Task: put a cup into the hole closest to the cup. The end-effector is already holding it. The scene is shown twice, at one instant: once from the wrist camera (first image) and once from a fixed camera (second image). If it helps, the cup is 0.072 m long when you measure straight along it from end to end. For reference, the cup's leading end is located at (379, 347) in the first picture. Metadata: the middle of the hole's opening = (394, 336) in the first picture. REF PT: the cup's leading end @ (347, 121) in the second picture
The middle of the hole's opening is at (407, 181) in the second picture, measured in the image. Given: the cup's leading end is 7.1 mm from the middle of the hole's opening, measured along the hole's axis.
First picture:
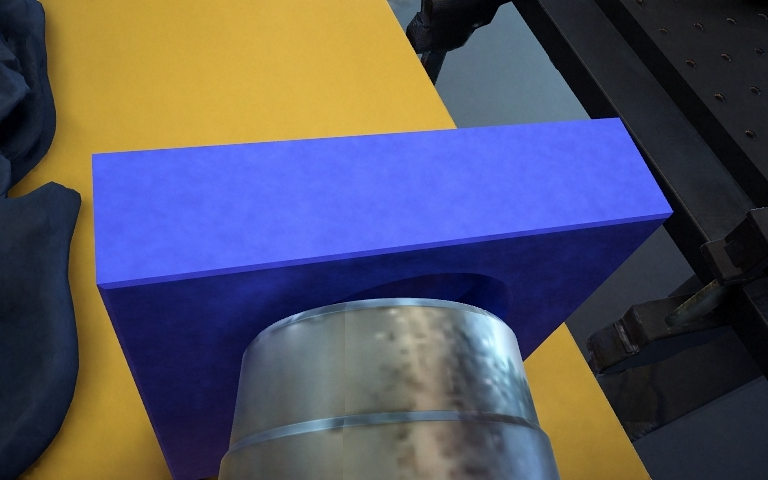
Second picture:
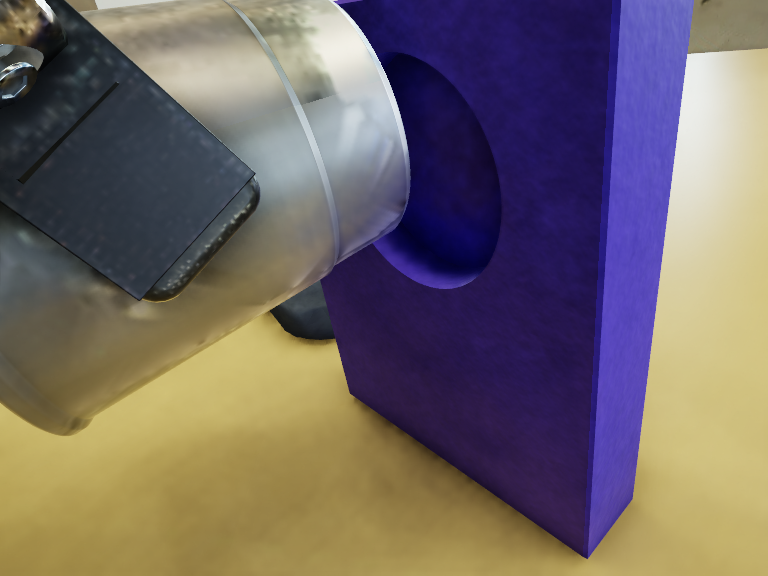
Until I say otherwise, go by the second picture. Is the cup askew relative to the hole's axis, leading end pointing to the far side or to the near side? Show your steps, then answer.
If it were straight, the cup would be seen about 55° from end-on
It's seen about 66° from end-on
Its rear end leans 66 - 55 = 11° to the far side, so its leading end points to the near side
Final answer: Near side

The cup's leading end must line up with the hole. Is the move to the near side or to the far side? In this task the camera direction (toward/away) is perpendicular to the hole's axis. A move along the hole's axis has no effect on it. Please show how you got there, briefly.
The second picture: leading end at (347, 121), hole at (407, 181)
The first picture: leading end at (379, 347), hole at (394, 336)
Let g be the gap along the axis, d the offset away from the second picture's camera, and s the offset downward in the second picture
s ≈ -16.4 mm
In the second picture it looks 6.3 mm out along the axis: 0.78 g + 0.62 d + 0.06 s = 6.3
In the first picture it looks -3.2 mm across the axis (right is positive): -1.0 d + 0.03 s = -3.2
Solving: g = 7.2 mm, d = 2.7 mm
Final answer: Near side

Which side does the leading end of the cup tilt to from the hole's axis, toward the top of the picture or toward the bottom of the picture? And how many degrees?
Up, 1 deg

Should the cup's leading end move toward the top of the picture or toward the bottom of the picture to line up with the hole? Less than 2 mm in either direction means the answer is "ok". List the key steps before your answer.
Leading end at (347, 121), hole at (407, 181)
Gap along the axis ≈ 7.1 mm
Pushed straight in, it lands at (372, 112)
Its miss has a component of 76.9 px toward the top of the picture
Scale that way ≈ 4.68 px/mm
Offset = 76.9 / 4.68 = 16.4 mm
Final answer: Down

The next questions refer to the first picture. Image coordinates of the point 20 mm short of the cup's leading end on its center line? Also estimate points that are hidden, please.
(386, 463)

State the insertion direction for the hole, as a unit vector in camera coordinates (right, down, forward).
[-0.25, -0.84, 0.48]

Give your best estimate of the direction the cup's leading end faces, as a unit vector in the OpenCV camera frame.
[-0.06, -0.88, 0.46]

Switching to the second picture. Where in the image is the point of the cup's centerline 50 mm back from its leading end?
(108, 216)

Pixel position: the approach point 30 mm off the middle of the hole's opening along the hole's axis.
(295, 234)

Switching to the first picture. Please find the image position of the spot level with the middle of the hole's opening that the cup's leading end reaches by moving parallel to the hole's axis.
(370, 312)
